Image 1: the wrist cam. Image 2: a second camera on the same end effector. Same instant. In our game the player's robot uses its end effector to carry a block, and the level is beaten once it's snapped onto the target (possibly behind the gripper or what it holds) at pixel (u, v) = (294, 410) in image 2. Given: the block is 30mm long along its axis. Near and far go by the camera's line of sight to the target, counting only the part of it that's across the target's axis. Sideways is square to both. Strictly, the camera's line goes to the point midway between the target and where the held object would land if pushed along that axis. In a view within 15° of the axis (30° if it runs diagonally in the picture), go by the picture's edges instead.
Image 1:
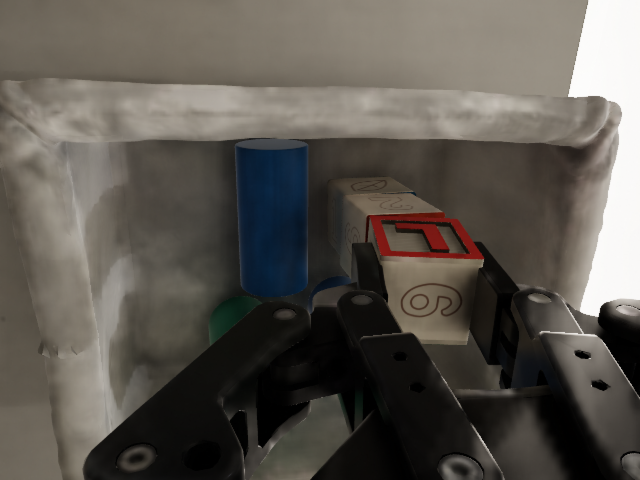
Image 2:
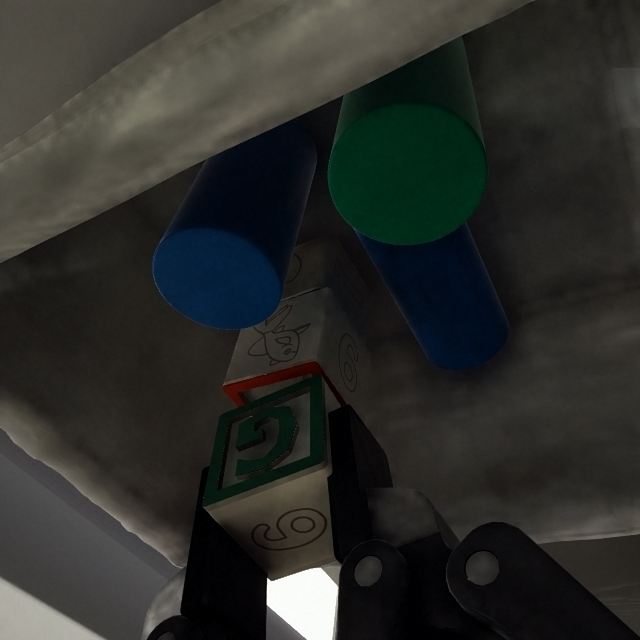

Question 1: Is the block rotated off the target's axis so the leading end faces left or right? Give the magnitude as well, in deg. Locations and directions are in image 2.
Left, 6°

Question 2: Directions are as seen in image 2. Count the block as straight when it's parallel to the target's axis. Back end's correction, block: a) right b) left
b

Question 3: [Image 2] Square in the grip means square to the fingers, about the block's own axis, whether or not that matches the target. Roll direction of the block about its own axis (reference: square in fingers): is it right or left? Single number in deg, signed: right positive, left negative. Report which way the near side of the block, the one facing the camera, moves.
+3

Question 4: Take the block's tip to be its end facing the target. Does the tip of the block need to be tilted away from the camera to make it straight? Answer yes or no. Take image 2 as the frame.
no

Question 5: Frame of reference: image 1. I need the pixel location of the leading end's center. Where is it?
x=408, y=256

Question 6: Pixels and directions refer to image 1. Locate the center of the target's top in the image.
x=403, y=254

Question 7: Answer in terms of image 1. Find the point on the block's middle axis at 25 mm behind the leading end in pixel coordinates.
x=422, y=294

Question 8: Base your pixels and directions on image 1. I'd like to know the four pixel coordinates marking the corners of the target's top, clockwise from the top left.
x=366, y=215, x=446, y=212, x=437, y=289, x=361, y=295

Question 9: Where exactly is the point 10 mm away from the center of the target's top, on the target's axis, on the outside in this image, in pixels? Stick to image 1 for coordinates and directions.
x=414, y=264

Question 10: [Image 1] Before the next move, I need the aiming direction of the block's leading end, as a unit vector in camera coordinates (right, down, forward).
[-0.01, -0.42, 0.91]

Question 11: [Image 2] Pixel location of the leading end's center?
x=296, y=432

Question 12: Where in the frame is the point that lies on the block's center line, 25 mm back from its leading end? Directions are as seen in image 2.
x=295, y=509

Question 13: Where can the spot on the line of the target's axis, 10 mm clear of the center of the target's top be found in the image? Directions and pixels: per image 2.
x=288, y=441

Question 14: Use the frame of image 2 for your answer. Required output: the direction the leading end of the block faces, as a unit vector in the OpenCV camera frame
[-0.02, -0.52, 0.85]

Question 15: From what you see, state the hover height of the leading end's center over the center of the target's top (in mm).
7 mm

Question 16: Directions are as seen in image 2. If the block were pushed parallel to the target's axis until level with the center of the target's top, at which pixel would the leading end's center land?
x=300, y=413

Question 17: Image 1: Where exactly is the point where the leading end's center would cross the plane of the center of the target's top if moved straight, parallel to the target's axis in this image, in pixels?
x=401, y=250

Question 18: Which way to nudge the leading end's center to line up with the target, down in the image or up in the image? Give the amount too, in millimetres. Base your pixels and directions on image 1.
0 mm
